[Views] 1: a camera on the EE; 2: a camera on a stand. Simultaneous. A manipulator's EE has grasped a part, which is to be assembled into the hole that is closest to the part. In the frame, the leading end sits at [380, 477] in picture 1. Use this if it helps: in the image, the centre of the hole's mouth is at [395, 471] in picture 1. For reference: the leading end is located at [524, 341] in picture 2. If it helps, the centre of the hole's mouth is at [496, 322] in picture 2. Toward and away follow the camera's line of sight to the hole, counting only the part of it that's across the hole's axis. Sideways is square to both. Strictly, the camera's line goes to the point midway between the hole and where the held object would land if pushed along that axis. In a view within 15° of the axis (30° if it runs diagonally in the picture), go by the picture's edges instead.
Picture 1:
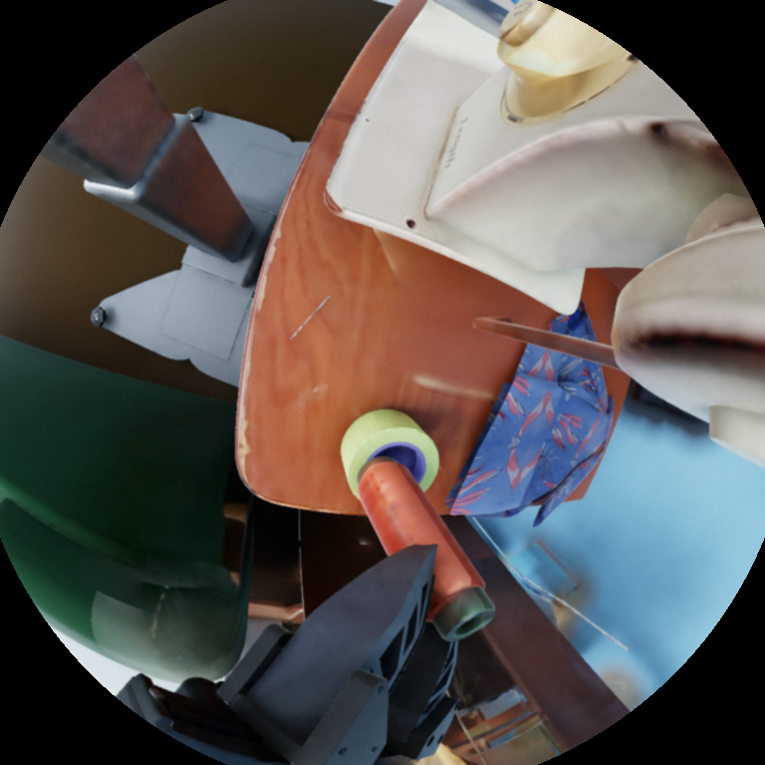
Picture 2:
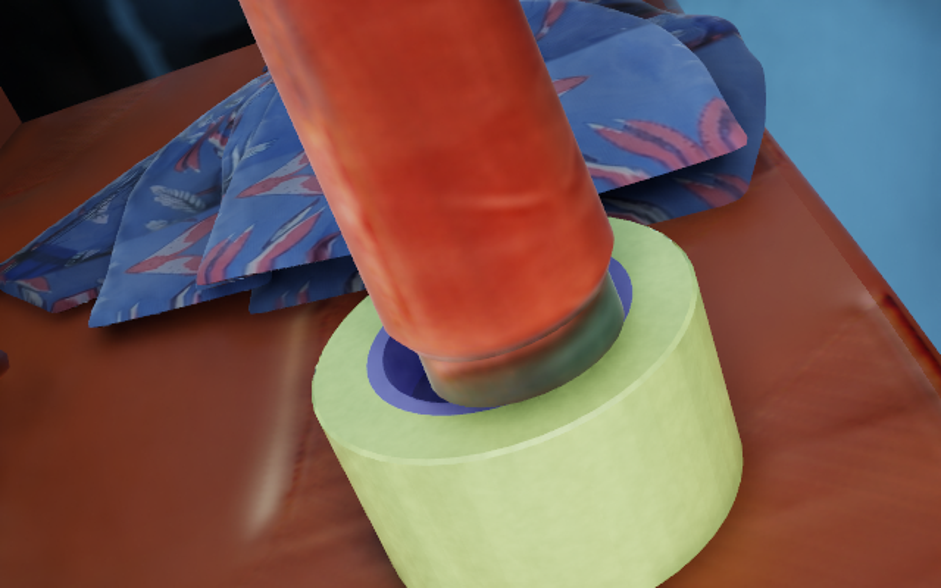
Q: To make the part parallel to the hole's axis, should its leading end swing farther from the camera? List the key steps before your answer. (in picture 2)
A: Leading end at [524, 341]
50 mm back along its center line: [398, 39]
If it were straight, that would be at [411, 40]
The difference has a component of 6.4 px farther from the camera
At about 2.26 px/mm, that's 6.4 / 2.26 = 2.8 mm
Its back end leans asin(2.8 / 50) = 3° that way, so its leading end points closer to the camera
Answer: Yes

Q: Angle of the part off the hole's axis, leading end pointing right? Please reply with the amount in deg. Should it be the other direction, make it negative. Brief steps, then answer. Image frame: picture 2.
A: Leading end at [524, 341]
50 mm back along its center line: [398, 39]
If it were straight, that would be at [411, 40]
The difference has a component of 11.6 px left
At about 7.6 px/mm, that's 11.6 / 7.6 = 1.5 mm
Its back end leans asin(1.5 / 50) = 2° that way, so its leading end points right
Answer: 2

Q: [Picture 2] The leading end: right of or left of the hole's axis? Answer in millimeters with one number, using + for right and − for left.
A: 3.1

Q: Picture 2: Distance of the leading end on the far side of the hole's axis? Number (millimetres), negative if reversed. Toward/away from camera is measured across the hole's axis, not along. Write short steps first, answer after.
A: Picture 2: leading end at [524, 341], hole at [496, 322]
Picture 1: leading end at [380, 477], hole at [395, 471]
Let g be the gap along the axis, d the offset away from picture 2's camera, and s the offset to the right in picture 2
s ≈ 3.1 mm
In picture 2 it looks -4.2 mm out along the axis: 0.85 g + 0.52 d - 0.01 s = -4.2
In picture 1 it looks -10.8 mm across the axis (right is positive): 0.84 d - 0.54 s = -10.8
Solving: g = 1.7 mm, d = -10.9 mm
Answer: -10.9
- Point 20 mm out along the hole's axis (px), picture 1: [404, 487]
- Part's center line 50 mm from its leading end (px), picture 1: [409, 524]
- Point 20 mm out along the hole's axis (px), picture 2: [456, 218]
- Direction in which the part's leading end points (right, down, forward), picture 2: [0.36, 0.82, 0.45]
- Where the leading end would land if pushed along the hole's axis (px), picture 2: [528, 350]
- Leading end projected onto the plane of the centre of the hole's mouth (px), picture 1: [379, 475]
